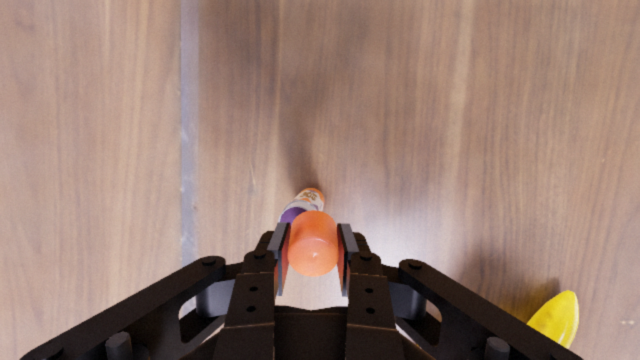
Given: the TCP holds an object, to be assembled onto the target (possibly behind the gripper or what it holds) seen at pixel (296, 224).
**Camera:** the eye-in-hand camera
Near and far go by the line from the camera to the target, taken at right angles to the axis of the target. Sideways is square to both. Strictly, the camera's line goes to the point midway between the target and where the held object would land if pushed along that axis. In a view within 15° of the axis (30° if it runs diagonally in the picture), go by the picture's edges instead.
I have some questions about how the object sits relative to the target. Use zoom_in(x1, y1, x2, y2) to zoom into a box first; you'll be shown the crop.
zoom_in(250, 170, 380, 300)
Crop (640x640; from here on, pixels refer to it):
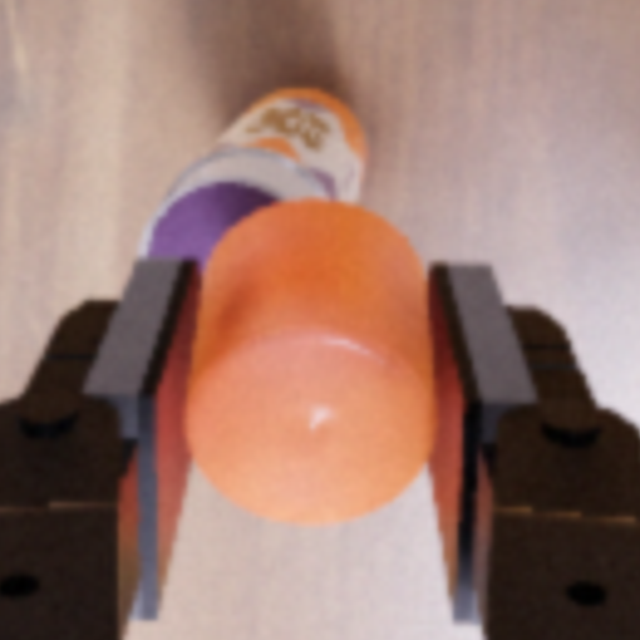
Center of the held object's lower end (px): (315, 295)
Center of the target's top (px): (228, 267)
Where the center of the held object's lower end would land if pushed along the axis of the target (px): (327, 260)
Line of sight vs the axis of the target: 16°
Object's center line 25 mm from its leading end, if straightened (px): (292, 360)

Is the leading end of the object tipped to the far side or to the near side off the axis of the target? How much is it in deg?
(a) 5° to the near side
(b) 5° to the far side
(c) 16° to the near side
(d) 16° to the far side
c
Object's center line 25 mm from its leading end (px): (310, 434)

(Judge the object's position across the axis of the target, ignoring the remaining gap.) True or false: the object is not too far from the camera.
True

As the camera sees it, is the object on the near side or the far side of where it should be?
the near side
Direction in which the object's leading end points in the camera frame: [0.00, -0.41, 0.91]

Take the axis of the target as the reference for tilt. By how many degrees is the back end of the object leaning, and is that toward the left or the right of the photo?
12°, toward the right.

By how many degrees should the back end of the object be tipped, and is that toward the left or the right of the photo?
12°, toward the left.
